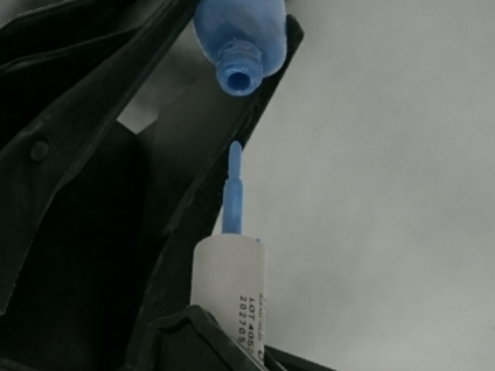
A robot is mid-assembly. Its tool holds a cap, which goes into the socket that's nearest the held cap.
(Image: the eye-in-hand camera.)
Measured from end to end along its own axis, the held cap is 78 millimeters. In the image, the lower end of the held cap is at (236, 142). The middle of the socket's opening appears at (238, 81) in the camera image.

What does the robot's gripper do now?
Move the cap 7.0 mm toward the camera. Then slide it straight in.
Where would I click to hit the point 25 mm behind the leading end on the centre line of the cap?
(232, 220)
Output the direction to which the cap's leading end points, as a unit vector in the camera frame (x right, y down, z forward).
[0.02, -0.77, 0.63]
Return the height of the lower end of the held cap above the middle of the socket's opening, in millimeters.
16.1
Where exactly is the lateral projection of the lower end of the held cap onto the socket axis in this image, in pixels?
(237, 123)
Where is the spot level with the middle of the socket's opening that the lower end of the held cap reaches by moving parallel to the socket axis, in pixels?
(237, 100)
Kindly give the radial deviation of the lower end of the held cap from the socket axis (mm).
7.0
